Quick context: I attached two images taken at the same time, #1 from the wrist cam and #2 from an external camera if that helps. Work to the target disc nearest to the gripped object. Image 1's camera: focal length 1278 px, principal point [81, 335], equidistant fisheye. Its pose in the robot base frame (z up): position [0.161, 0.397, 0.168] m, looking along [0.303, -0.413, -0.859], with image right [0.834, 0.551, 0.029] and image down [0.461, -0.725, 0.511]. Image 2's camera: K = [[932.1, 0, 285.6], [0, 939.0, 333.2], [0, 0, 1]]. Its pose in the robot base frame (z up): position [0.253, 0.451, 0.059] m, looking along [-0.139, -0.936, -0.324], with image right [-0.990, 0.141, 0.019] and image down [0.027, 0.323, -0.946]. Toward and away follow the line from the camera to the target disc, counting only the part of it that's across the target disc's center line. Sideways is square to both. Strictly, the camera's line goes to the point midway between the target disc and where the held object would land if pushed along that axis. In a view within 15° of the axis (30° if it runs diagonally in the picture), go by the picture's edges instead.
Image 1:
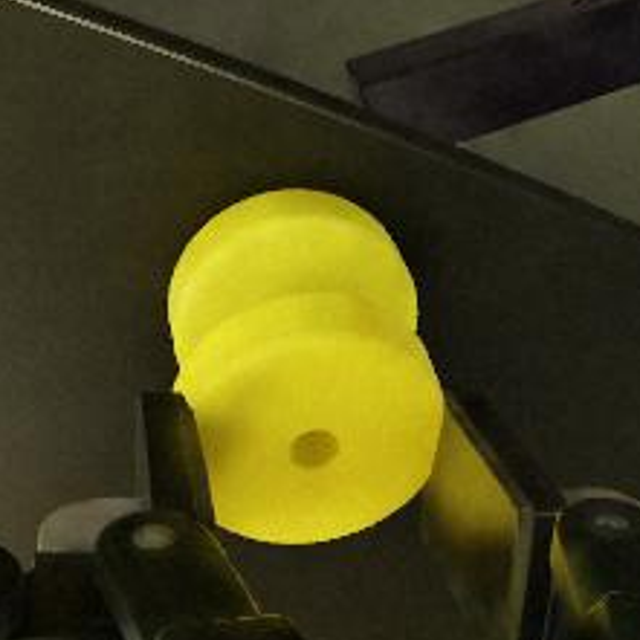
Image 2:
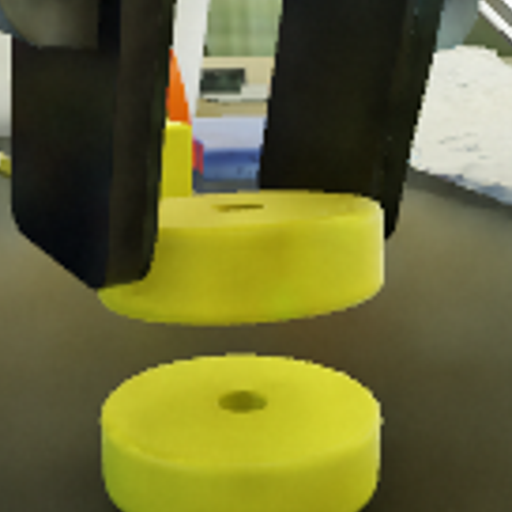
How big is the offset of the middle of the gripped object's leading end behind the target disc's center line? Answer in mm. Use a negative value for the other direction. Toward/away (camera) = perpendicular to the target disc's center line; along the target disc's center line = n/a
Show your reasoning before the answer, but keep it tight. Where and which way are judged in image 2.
Image 2: leading end at [242, 292], target disc at [242, 400]
Image 1: leading end at [301, 397], target disc at [298, 331]
Let g be the gap along the axis, d the offset away from image 2's camera, and s the offset to the right in image 2
s ≈ 0.0 mm
In image 2 it looks 13.8 mm out along the axis: 0.92 g + 0.39 d = 13.8
In image 1 it looks -2.5 mm across the axis (right is positive): -0.87 d - 0.5 s = -2.5
Solving: g = 13.8 mm, d = 2.9 mm
=> 2.9

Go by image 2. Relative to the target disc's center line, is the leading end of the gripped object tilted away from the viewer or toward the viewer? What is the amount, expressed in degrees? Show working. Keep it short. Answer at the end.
If it were straight, the gripped object would be seen about 74° from end-on
It's seen about 78° from end-on
Its rear end leans 78 - 74 = 4° away from the viewer, so its leading end points toward the viewer
=> 4 degrees toward

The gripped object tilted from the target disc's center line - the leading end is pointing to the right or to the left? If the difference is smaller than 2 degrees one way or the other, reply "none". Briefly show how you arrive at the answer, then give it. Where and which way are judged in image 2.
Leading end at [242, 292]
10 mm back along its center line: [238, 214]
If it were straight, that would be at [242, 215]
The difference has a component of 4.8 px to the left
At about 7.98 px/mm, that's 4.8 / 7.98 = 0.6 mm
Its rear end leans asin(0.6 / 10) = 3° that way, so its leading end points to the right
=> right

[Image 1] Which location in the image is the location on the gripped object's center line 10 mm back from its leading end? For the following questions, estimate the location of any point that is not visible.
[314, 445]

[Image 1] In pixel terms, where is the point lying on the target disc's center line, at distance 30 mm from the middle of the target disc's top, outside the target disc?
[340, 453]

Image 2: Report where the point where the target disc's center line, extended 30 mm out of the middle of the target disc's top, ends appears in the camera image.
[243, 168]

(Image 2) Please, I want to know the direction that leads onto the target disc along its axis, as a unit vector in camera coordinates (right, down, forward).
[-0.02, 0.95, 0.32]

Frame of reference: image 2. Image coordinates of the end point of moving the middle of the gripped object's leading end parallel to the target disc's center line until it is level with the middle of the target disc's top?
[242, 392]

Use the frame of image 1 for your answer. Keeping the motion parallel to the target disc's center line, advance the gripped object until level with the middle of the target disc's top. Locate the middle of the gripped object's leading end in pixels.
[285, 345]

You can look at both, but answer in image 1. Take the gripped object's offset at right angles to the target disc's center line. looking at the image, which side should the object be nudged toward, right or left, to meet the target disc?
right

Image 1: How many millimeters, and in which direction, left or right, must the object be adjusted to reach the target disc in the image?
2.5 mm, right
